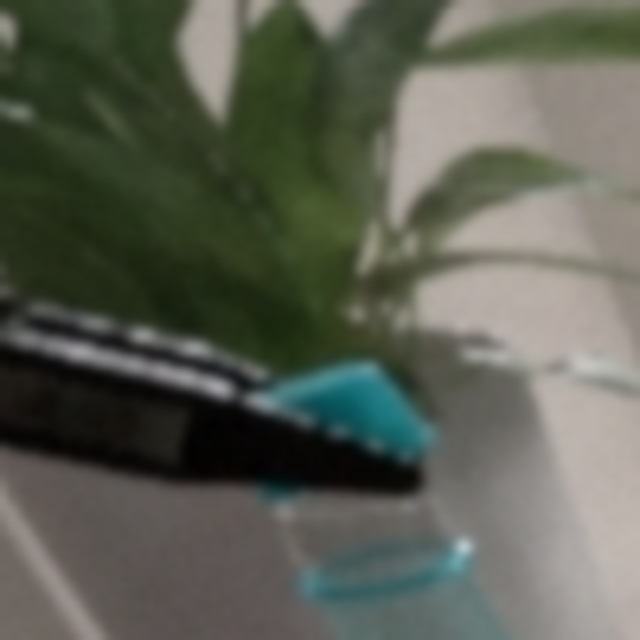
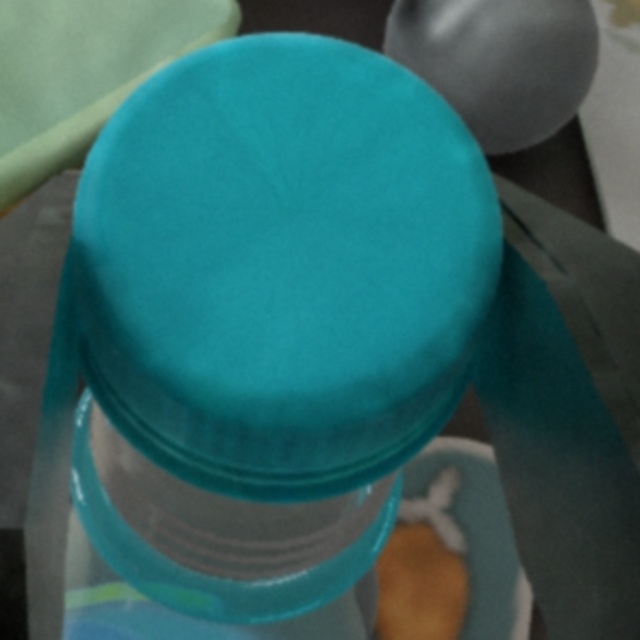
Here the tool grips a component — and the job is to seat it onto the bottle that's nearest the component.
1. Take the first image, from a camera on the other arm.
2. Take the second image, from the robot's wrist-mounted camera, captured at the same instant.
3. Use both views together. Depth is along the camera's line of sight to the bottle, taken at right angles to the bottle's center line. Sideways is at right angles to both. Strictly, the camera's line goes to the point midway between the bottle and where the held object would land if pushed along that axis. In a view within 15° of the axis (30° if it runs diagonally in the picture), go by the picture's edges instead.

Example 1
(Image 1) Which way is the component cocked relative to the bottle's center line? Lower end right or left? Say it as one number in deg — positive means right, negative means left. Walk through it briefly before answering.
Lower end at (353, 469)
10 mm back along its center line: (316, 424)
If it were straight, that would be at (328, 422)
The difference has a component of 12.1 px left
At about 6.27 px/mm, that's 12.1 / 6.27 = 1.9 mm
Its top leans asin(1.9 / 10) = 11° that way, so its lower end points right
Answer: 11
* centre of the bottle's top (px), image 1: (350, 499)
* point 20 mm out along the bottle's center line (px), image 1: (300, 406)
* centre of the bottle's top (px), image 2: (260, 372)
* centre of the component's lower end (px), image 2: (275, 301)
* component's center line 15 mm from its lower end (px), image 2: (288, 225)
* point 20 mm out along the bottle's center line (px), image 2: (300, 230)
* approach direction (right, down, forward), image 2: [-0.11, 0.58, 0.81]
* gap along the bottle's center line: 6.1 mm
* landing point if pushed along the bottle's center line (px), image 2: (264, 341)
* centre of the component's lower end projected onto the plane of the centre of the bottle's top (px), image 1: (367, 496)

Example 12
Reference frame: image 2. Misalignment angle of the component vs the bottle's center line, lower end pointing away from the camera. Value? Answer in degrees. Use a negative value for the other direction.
13

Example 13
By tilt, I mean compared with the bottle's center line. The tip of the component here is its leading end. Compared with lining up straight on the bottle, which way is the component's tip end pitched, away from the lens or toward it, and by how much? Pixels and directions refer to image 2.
Away from the lens, 13°
